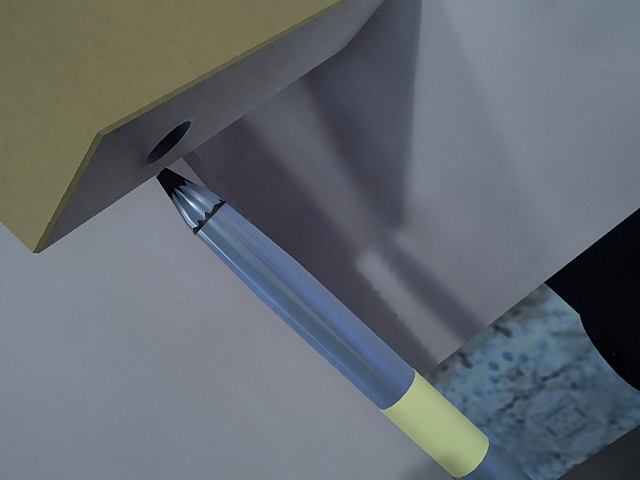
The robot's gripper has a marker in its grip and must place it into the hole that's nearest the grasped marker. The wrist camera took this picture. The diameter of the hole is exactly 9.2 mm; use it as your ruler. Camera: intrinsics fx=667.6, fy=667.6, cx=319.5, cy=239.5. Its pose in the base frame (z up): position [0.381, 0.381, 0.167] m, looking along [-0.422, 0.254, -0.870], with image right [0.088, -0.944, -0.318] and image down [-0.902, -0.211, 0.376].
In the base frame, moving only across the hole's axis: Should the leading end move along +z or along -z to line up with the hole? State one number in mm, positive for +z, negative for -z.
-0.3
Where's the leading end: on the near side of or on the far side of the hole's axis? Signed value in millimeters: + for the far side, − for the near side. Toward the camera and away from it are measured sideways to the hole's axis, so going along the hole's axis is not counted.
2.3
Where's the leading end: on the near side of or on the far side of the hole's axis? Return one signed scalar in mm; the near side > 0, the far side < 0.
-2.3
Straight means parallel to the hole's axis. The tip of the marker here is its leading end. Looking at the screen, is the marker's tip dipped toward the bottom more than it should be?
Yes
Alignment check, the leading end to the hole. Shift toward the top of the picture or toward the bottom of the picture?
Up
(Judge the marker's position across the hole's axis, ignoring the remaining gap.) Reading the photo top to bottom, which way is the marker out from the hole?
Toward the bottom
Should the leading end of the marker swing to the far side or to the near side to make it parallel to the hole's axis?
Far side
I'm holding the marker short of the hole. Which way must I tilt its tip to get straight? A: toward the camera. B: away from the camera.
B
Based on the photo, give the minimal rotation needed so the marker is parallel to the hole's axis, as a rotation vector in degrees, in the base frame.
[-4, 3, 0]
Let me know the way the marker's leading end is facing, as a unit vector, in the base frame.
[0.60, 0.80, 0.08]
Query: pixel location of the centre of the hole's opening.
(168, 143)
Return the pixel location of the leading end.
(161, 172)
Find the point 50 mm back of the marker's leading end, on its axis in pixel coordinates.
(390, 383)
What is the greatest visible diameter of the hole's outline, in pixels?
61 px
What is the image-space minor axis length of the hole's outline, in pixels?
13 px
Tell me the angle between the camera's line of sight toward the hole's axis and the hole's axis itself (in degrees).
78 degrees
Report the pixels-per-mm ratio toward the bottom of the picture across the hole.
6.6
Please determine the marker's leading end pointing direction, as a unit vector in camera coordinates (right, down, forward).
[-0.72, -0.68, -0.12]
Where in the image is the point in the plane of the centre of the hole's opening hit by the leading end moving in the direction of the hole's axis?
(151, 163)
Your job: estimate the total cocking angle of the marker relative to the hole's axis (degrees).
5 degrees
